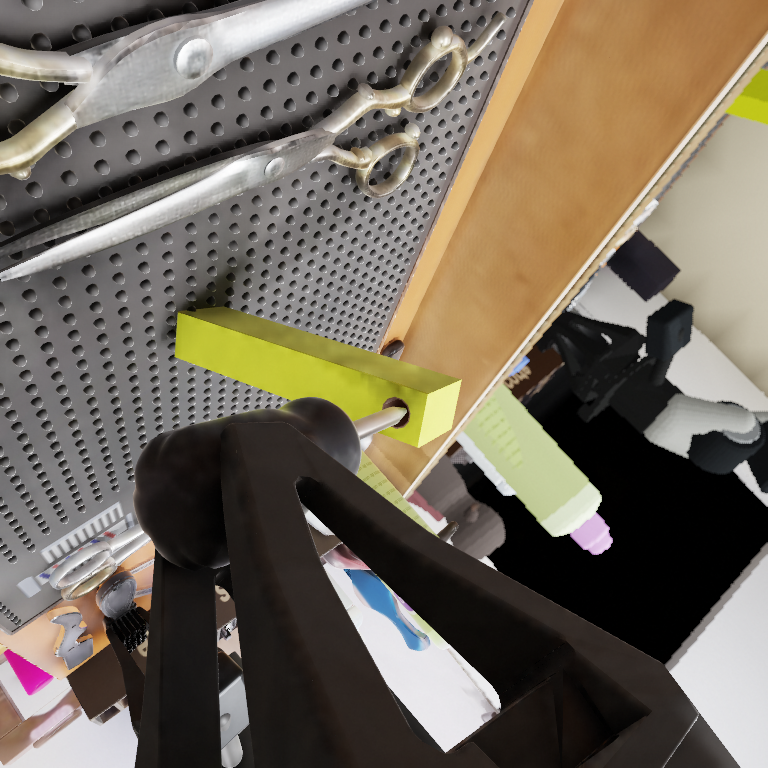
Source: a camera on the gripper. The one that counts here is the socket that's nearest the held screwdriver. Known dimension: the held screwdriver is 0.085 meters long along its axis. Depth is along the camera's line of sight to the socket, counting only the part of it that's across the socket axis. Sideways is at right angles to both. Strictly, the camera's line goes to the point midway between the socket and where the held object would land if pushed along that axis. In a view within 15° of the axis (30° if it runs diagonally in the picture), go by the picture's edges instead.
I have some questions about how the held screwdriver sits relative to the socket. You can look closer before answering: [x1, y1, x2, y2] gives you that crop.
[330, 330, 460, 460]
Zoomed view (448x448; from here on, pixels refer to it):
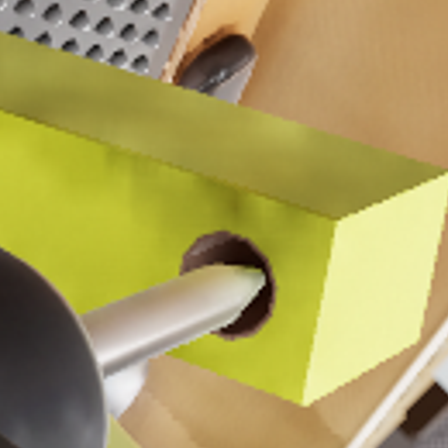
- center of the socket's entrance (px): (227, 285)
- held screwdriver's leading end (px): (258, 277)
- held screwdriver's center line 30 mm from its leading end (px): (55, 361)
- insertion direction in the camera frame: [0.50, -0.18, 0.85]
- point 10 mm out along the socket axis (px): (165, 313)
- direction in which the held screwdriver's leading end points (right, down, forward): [0.49, -0.16, 0.86]
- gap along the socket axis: 1.7 mm
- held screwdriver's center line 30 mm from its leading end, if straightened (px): (54, 369)
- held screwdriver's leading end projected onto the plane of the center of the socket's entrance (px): (268, 273)
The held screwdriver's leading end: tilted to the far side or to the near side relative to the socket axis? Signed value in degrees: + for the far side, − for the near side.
1
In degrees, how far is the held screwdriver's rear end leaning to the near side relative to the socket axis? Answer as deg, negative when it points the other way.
1
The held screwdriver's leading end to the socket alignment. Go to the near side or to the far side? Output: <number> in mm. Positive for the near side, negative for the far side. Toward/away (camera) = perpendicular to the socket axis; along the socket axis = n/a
-4.1
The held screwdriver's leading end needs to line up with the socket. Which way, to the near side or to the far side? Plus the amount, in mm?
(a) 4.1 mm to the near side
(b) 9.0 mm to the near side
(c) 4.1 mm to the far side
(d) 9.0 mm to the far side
c
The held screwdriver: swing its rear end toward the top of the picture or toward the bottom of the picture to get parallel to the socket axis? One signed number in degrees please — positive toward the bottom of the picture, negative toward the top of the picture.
1
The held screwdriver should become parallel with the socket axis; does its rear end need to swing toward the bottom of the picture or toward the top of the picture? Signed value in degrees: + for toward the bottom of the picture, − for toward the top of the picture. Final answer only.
1
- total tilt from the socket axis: 1 degree
